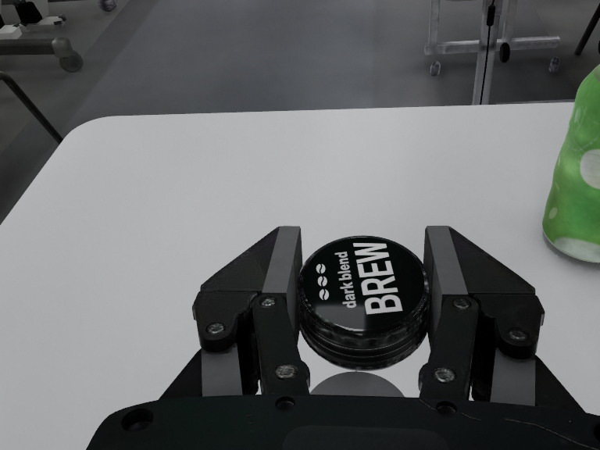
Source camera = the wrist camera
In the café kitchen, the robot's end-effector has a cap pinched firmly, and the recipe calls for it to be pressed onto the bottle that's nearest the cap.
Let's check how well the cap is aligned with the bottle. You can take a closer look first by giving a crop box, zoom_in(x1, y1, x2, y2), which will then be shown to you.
zoom_in(210, 160, 500, 450)
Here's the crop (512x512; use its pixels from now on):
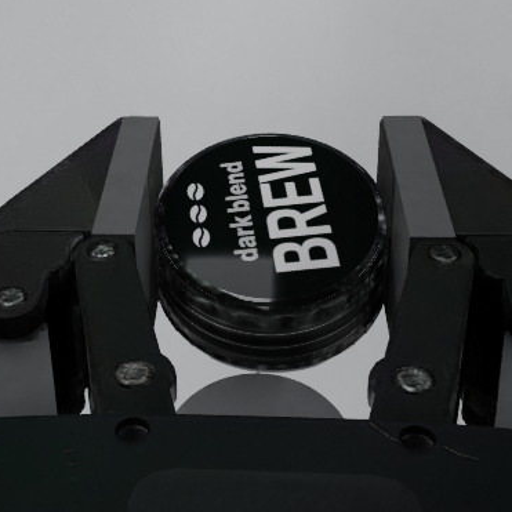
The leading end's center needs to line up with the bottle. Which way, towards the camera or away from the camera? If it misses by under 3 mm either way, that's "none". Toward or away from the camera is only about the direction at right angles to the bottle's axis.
Towards
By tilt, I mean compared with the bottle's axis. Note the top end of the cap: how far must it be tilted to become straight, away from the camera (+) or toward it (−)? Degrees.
3°
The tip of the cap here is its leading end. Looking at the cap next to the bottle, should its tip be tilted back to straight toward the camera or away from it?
Its tip should be tilted back toward the camera.
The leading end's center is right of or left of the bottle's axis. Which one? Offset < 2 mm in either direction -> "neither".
Right
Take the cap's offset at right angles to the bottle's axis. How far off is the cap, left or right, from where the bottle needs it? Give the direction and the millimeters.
3 mm right
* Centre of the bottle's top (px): (257, 456)
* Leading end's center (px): (269, 279)
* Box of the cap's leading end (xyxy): [158, 196, 384, 377]
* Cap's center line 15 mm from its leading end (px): (269, 222)
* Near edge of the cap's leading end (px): (274, 378)
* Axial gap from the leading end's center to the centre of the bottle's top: 23 mm
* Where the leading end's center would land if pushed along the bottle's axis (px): (272, 360)
